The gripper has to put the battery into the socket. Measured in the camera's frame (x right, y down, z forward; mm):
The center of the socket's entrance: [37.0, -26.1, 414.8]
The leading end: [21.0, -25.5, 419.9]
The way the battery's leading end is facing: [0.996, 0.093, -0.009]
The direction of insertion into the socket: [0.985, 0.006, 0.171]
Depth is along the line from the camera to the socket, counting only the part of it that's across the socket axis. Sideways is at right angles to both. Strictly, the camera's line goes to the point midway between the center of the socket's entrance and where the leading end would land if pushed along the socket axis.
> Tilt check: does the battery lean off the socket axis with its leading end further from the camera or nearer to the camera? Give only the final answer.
Nearer
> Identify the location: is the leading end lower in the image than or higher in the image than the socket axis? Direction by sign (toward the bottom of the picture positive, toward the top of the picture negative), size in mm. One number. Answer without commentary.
1.2
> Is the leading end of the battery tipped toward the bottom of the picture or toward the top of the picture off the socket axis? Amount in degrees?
Down, 4°
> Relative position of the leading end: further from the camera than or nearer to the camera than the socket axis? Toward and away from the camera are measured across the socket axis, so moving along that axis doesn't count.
Further
